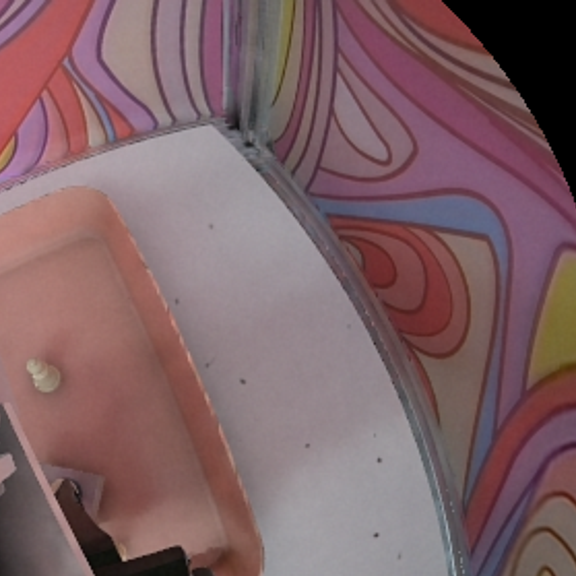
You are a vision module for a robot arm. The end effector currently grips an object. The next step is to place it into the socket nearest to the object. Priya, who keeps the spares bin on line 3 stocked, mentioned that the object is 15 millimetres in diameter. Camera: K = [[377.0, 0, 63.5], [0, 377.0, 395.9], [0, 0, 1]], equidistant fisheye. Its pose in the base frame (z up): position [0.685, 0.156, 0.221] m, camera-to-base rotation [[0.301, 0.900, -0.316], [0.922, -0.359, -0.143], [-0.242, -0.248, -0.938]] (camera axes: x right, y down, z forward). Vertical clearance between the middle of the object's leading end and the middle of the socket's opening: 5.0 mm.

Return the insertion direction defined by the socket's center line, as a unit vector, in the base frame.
[0.00, 0.00, -1.00]

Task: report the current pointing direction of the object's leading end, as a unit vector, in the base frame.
[-0.23, -0.02, -0.97]
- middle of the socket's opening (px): (66, 493)
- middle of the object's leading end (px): (63, 492)
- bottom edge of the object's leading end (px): (63, 506)
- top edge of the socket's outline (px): (66, 477)
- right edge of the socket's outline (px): (82, 493)
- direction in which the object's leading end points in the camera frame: [0.14, 0.04, 0.99]
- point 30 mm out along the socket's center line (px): (51, 493)
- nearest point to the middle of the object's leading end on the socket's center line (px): (64, 493)
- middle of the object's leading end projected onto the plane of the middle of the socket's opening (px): (65, 492)
